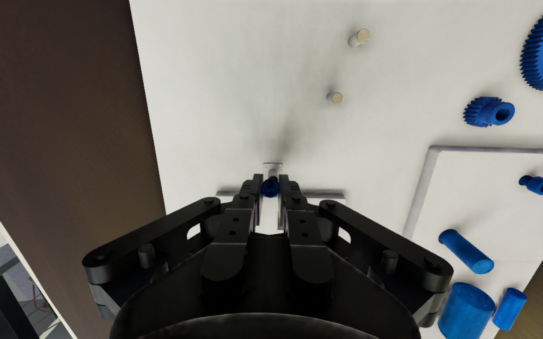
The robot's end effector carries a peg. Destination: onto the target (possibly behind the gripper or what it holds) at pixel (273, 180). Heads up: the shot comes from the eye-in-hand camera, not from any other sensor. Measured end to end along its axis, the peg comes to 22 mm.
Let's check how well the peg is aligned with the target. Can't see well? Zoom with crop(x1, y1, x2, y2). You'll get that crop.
crop(210, 150, 310, 250)
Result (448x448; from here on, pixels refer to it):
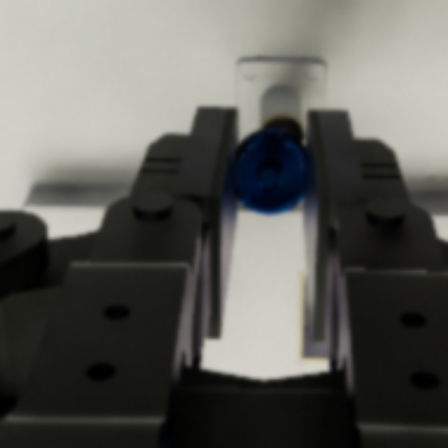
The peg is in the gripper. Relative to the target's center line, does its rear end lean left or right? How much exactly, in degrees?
0 degrees
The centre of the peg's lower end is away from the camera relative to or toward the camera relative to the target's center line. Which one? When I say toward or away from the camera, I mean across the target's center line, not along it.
Away
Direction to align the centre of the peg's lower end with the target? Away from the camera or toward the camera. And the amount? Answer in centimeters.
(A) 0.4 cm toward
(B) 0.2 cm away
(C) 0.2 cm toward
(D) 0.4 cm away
A
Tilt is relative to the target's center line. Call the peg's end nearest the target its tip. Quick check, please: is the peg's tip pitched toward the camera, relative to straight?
No
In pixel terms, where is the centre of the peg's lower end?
(271, 166)
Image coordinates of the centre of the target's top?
(281, 136)
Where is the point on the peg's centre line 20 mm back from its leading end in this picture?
(270, 176)
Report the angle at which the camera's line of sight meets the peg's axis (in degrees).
4 degrees
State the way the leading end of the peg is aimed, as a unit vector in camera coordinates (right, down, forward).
[0.01, 0.01, 1.00]
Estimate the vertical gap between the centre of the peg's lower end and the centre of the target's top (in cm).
0.3 cm
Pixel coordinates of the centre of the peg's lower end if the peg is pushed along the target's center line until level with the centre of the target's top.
(272, 158)
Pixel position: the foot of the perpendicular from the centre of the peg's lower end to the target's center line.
(281, 144)
